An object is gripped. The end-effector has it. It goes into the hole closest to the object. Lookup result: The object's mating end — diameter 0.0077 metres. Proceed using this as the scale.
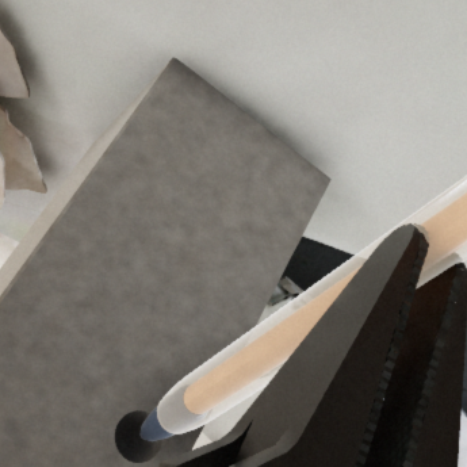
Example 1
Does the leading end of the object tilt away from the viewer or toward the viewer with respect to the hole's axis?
Toward
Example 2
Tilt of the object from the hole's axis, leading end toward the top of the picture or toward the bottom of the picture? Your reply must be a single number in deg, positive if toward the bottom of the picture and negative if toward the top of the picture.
6.1
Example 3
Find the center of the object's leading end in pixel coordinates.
(144, 434)
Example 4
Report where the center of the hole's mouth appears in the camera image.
(139, 436)
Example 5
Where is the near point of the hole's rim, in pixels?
(116, 445)
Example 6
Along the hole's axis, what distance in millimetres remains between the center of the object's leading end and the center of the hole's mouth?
3 mm
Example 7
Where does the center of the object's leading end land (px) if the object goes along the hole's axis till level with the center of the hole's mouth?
(137, 437)
